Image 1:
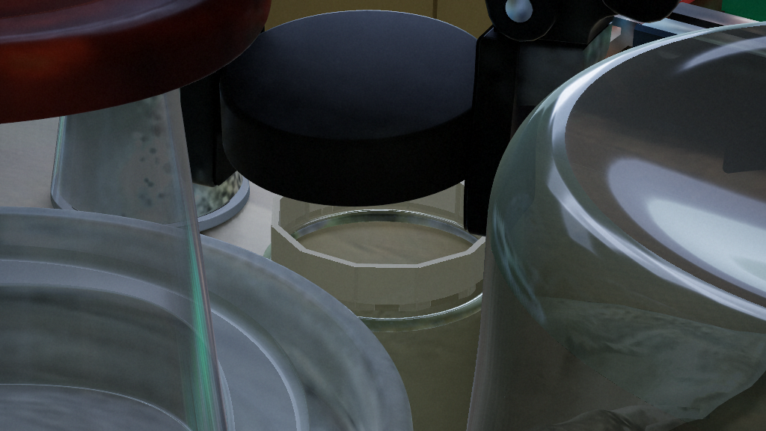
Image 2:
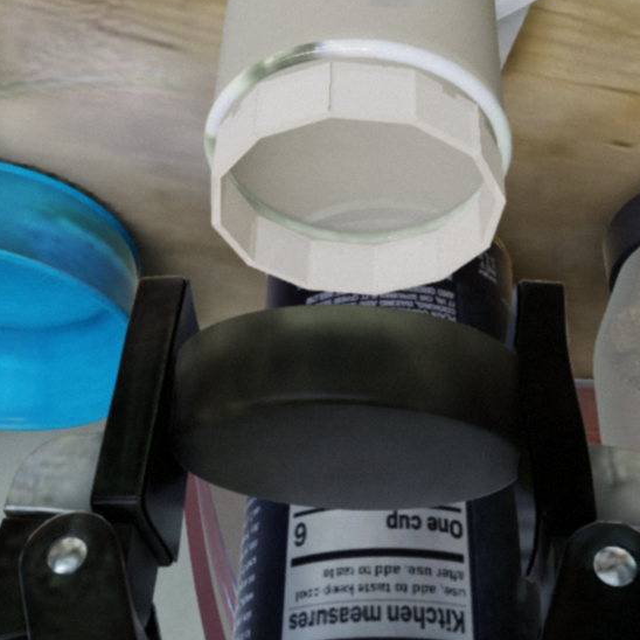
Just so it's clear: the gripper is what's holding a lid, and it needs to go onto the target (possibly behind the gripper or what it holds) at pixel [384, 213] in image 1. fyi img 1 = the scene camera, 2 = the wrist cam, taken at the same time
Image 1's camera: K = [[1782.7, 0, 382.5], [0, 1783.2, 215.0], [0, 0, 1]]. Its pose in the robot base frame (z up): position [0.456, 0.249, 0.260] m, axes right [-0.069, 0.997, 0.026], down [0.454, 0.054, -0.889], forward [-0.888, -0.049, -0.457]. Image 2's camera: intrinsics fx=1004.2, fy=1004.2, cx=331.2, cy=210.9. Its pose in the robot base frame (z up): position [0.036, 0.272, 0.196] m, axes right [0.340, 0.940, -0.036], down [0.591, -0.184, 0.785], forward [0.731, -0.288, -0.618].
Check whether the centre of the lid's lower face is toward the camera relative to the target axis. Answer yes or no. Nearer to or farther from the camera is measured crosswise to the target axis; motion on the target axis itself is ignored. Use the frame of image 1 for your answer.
yes
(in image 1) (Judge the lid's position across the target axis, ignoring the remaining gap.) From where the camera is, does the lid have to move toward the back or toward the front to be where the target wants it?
back
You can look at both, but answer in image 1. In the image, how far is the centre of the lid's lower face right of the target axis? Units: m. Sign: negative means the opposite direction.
-0.0048
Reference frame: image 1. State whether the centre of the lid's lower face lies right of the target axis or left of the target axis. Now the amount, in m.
left, 0.0048 m
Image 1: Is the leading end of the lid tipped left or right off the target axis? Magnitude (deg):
right, 3°
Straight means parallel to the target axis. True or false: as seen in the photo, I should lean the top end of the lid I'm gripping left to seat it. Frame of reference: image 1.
False
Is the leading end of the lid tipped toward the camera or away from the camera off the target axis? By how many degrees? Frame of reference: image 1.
away, 7°
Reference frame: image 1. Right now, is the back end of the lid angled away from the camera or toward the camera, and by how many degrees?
Toward the camera, 7 degrees
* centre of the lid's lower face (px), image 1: (361, 134)
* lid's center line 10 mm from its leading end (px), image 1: (359, 86)
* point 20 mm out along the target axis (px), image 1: (387, 119)
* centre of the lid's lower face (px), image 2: (349, 376)
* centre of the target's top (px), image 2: (355, 213)
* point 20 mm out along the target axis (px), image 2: (352, 326)
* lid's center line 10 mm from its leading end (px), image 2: (347, 442)
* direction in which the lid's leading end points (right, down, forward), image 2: [0.03, -0.86, 0.52]
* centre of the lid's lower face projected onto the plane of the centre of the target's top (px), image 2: (352, 257)
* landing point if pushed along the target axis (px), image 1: (358, 237)
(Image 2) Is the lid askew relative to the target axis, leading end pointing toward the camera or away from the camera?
toward
